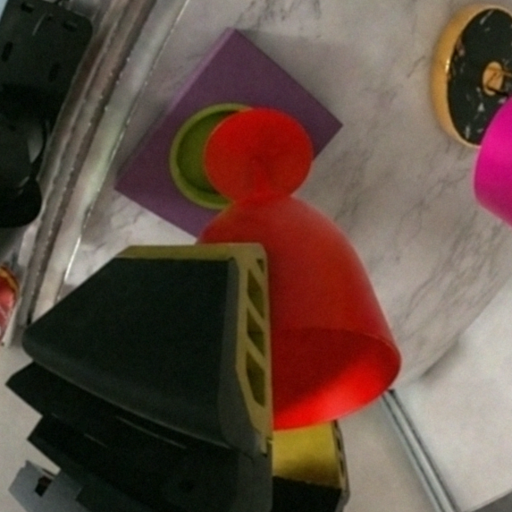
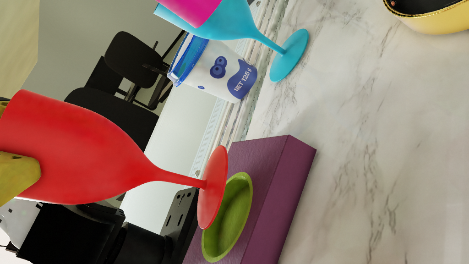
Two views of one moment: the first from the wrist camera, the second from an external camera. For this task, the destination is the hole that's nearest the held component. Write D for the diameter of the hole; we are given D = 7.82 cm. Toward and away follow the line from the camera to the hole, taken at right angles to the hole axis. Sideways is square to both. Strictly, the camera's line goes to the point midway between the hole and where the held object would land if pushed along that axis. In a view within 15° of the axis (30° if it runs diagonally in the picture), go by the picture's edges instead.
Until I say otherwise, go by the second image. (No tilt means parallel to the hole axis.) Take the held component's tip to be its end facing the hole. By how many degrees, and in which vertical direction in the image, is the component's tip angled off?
11.2° up

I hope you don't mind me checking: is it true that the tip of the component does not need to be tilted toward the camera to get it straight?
Yes

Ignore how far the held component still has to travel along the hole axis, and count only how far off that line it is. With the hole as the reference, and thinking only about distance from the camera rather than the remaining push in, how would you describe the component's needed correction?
Further from the camera

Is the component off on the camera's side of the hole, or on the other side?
the camera's side

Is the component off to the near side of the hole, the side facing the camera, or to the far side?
near

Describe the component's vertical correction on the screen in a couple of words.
Move it down

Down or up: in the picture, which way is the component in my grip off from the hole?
up

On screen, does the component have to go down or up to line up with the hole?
Down
